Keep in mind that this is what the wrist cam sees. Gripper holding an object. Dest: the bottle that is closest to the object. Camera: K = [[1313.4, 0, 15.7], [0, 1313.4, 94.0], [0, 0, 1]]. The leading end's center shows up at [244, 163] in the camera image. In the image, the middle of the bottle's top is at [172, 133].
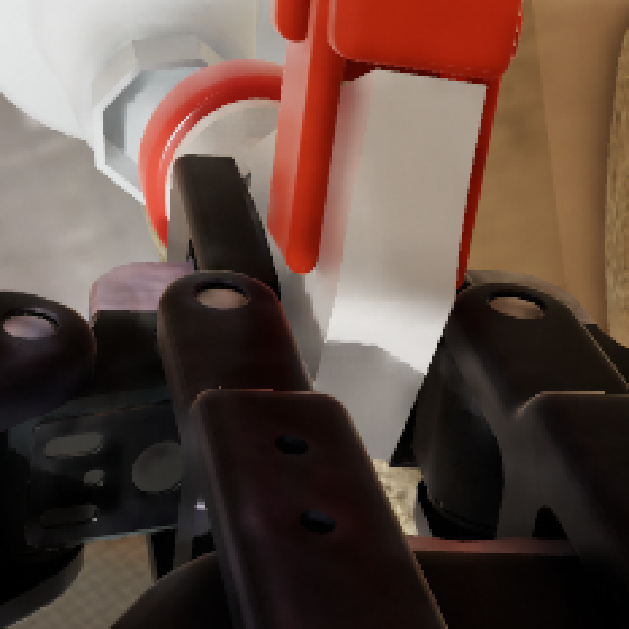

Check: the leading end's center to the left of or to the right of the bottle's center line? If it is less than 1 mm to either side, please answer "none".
right
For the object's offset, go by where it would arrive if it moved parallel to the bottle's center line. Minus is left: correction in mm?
-9.8 mm
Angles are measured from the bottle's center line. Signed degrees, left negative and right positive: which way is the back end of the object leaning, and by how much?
+3.4°
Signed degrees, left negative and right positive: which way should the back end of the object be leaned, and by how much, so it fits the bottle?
-3.4°
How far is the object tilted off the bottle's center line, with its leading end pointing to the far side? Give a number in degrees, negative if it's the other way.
11.8
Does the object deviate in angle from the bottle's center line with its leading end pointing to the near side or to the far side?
far side
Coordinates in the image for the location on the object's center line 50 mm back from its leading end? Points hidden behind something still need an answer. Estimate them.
[306, 261]
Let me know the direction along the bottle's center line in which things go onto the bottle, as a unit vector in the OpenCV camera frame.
[0.02, -0.38, 0.92]
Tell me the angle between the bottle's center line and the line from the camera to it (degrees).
24.9°
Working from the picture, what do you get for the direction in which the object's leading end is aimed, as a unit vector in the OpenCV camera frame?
[0.02, -0.18, 0.98]
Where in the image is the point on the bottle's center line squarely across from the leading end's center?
[179, 168]
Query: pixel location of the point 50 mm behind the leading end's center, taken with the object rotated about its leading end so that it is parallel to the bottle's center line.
[301, 343]
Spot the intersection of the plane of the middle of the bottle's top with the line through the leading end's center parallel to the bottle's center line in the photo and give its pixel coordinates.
[232, 128]
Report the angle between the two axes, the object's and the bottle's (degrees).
12.3°
